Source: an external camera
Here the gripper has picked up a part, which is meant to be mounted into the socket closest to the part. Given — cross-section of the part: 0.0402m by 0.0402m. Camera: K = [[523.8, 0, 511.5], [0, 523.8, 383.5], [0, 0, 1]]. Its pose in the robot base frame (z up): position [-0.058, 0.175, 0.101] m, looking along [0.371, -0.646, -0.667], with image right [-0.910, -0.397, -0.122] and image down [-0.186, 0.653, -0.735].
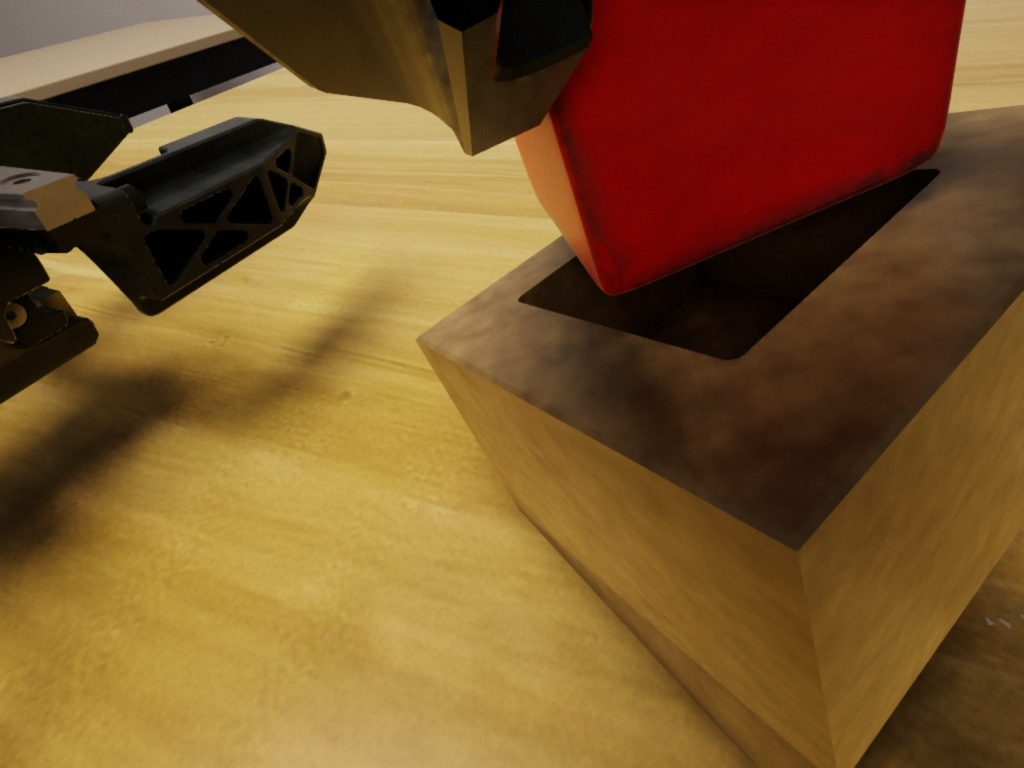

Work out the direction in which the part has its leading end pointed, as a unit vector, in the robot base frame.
[-0.22, -0.07, -0.97]

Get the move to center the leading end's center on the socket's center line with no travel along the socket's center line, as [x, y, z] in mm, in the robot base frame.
[-0.4, 5.4, 0.1]

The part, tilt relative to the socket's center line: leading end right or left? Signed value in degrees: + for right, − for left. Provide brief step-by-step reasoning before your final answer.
Leading end at x=693, y=184
20 mm back along its center line: x=670, y=28
If it were straight, that would be at x=659, y=30
The difference has a component of 11.7 px right
At about 9.13 px/mm, that's 11.7 / 9.13 = 1.3 mm
Its rear end leans asin(1.3 / 20) = 4° that way, so its leading end points left
=> -4

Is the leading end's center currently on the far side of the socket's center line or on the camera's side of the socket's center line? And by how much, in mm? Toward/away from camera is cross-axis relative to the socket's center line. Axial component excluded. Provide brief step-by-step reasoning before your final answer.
Leading end at x=693, y=184, socket at x=699, y=243
Gap along the axis ≈ 6.6 mm
Pushed straight in, it lands at x=702, y=227
Its miss has a component of 15.1 px away from the camera
Scale that way ≈ 2.84 px/mm
Offset = 15.1 / 2.84 = 5.3 mm
=> 5.3 mm to the far side

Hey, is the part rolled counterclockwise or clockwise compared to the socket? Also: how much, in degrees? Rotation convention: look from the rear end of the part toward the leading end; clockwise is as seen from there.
26° clockwise

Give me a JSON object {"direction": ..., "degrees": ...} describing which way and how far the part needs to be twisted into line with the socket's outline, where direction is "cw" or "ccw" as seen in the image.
{"direction": "ccw", "degrees": 26}

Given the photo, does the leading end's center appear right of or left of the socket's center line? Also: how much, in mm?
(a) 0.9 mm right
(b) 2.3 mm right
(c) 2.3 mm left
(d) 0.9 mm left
a

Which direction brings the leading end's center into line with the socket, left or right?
Left

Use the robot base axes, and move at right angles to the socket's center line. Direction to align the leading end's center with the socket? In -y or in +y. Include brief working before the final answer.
Move right ≈ -0.9 mm, along [-0.92, -0.24, 0.29]
Move away from the camera ≈ -5.3 mm, along [0.23, -0.97, -0.07]
y: -0.9 × -0.24 + -5.3 × -0.97 = 5.4 mm
=> +y

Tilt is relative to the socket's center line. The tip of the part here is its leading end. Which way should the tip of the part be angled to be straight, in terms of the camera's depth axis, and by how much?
Toward the camera, 5°

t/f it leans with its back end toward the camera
true

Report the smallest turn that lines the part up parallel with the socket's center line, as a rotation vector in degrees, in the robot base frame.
[4, 5, -1]

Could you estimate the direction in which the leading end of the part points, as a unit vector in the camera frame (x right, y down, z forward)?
[0.35, 0.71, 0.61]

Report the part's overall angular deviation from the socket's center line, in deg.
6

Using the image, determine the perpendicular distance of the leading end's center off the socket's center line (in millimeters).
5.4
